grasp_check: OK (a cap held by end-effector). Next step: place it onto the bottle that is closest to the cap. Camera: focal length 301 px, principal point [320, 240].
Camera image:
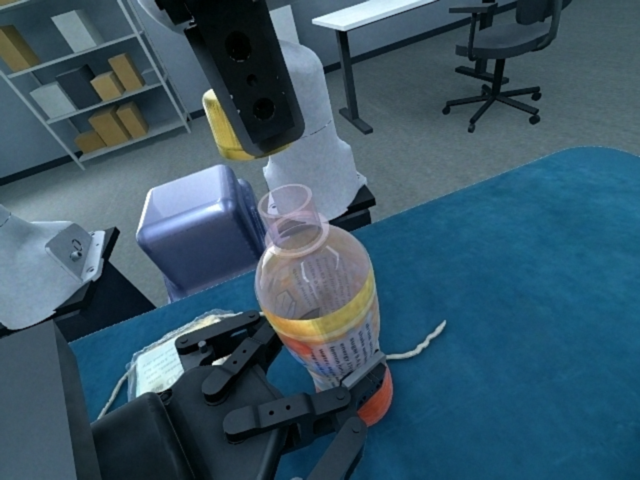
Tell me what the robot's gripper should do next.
Swing the cap's rear end 6° to the left, pivoting on its lower end. Move the cap 0.0017 m to the right and 0.0035 m toward the viewer. Then guide it straight on.
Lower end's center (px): [258, 142]
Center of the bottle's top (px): [284, 199]
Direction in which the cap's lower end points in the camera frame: [0.13, 0.76, 0.64]
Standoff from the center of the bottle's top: 0.0267 m
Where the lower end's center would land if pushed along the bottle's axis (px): [279, 197]
